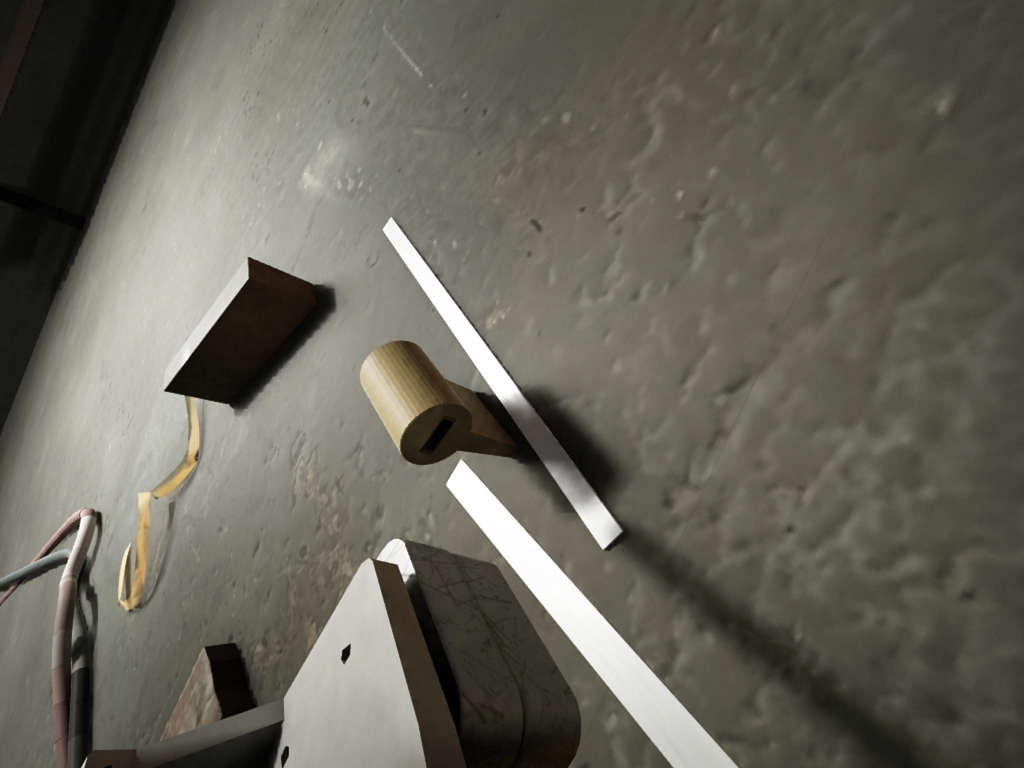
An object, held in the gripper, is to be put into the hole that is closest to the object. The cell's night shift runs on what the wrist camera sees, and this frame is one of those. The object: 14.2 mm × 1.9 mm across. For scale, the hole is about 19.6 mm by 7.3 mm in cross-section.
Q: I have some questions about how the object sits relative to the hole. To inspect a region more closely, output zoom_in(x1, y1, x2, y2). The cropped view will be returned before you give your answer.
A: zoom_in(350, 390, 540, 580)
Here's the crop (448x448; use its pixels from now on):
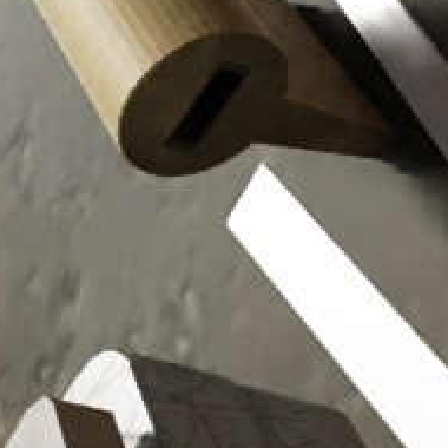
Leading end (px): (248, 195)
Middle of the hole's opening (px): (207, 107)
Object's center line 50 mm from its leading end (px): (388, 359)
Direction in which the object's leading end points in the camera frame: [-0.55, -0.42, 0.73]
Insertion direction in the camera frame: [-0.52, -0.57, 0.64]
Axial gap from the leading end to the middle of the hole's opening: 24.7 mm
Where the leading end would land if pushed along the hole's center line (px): (195, 115)
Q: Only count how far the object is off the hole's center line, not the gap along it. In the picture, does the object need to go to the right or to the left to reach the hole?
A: It needs to go to the right.
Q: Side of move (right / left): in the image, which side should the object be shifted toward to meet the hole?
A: Right
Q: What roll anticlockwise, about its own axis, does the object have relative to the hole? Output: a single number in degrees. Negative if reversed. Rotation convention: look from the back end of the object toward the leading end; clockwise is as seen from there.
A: -1
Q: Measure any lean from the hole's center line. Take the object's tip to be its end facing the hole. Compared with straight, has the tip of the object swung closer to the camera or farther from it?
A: farther
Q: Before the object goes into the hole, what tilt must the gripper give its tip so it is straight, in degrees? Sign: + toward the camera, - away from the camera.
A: +9°
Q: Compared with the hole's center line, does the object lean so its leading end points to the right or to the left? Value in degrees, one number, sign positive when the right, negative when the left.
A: -5
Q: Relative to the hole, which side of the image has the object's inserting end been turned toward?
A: Left
